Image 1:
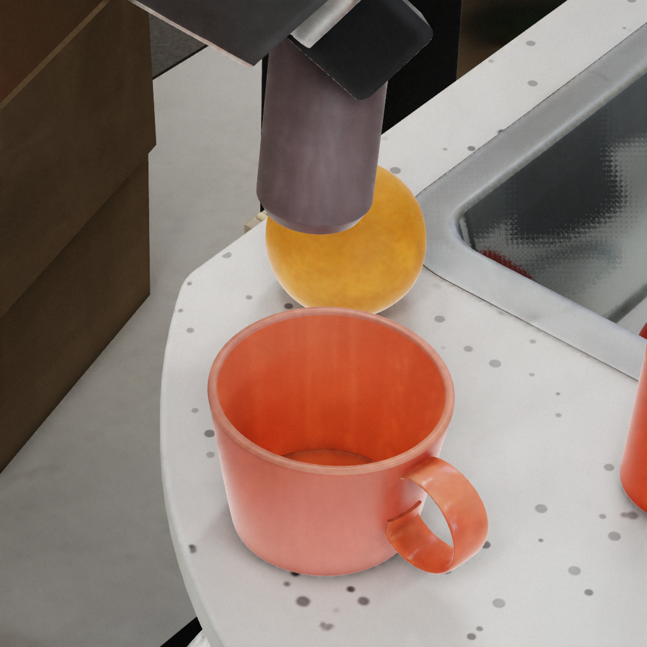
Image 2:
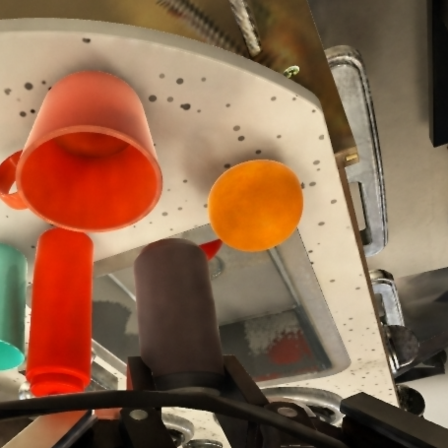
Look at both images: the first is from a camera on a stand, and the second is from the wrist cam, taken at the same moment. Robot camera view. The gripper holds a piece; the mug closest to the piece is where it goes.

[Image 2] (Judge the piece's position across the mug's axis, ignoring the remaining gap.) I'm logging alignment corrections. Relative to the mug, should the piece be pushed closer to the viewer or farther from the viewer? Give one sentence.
It should be pushed closer to the viewer.
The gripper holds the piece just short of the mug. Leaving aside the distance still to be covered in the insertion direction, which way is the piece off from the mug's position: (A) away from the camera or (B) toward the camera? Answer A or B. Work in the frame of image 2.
A
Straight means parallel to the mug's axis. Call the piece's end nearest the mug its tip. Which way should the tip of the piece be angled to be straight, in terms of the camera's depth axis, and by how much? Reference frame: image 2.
Away from the camera, 6°
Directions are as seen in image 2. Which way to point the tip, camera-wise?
Away from the camera.
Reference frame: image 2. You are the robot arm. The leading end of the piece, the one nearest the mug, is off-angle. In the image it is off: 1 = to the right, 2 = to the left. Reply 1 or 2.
2
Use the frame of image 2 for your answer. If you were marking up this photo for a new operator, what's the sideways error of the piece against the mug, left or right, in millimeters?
Right, 31.0 mm
